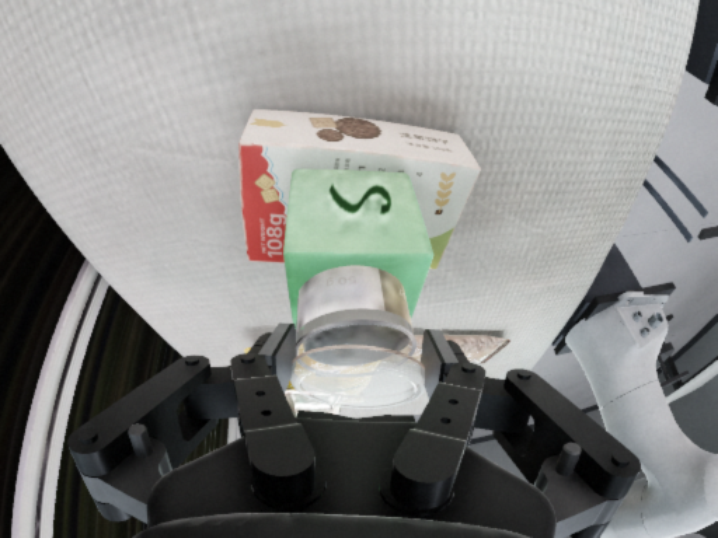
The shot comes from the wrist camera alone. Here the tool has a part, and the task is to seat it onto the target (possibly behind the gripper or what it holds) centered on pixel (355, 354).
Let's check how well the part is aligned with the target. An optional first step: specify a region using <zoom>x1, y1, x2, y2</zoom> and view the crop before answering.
<zoom>240, 240, 500, 500</zoom>
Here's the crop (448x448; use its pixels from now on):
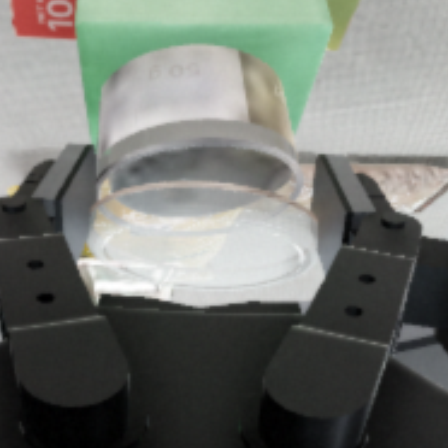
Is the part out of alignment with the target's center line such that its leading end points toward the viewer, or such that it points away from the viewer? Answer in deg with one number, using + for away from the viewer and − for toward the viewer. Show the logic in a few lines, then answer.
If it were straight, the part would be seen about 67° from end-on
It's seen about 68° from end-on
Its back end leans 68 - 67 = 1° away from the viewer, so its leading end points toward the viewer
=> -1
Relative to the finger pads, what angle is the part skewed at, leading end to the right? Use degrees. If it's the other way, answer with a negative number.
1
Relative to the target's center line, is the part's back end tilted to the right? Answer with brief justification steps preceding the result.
Leading end at [204, 232]
10 mm back along its center line: [202, 267]
If it were straight, that would be at [207, 267]
The difference has a component of 5.2 px to the left
At about 3.82 px/mm, that's 5.2 / 3.82 = 1.4 mm
Its back end leans asin(1.4 / 10) = 8° that way, so its leading end points to the right
=> No
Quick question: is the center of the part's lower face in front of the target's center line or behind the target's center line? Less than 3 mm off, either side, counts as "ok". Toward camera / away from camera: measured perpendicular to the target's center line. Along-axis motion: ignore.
ok
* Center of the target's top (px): [199, 198]
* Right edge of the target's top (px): [304, 187]
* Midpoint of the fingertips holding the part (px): [204, 188]
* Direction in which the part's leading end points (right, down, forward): [0.05, -0.77, 0.63]
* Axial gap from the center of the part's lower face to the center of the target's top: 10.7 mm
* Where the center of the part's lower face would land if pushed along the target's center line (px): [201, 197]
